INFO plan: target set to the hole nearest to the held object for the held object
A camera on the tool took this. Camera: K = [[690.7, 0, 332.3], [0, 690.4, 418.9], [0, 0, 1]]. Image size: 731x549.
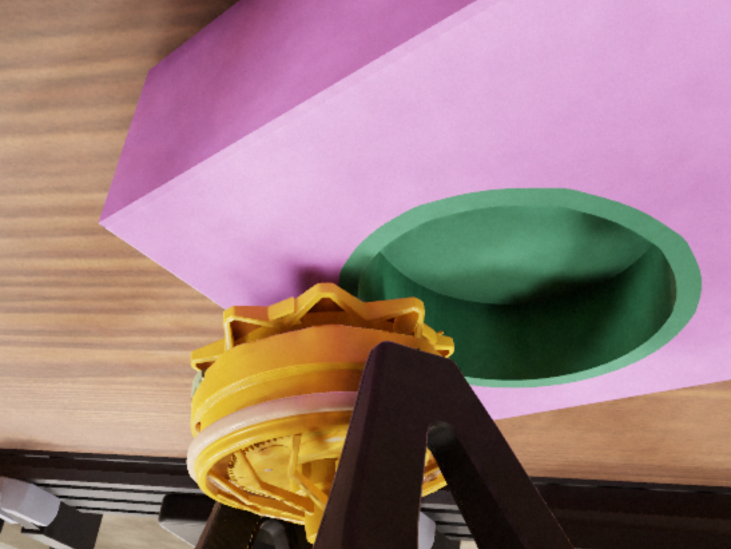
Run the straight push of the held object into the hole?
Not yet. Swing the held object's rear end 11° left, pivoting on its leading end. Shift the held object 33.6 mm right and 9.8 mm closer to the camera. Then guide it straight in.
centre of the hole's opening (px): (507, 309)
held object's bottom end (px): (322, 357)
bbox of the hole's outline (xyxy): [357, 206, 676, 380]
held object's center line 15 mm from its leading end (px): (327, 427)
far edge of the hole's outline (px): (485, 379)
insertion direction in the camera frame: [0.13, -0.91, 0.40]
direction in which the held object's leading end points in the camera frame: [-0.07, -0.91, 0.41]
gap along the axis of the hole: 7.8 mm
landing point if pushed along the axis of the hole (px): (327, 323)
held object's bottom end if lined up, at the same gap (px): (506, 346)
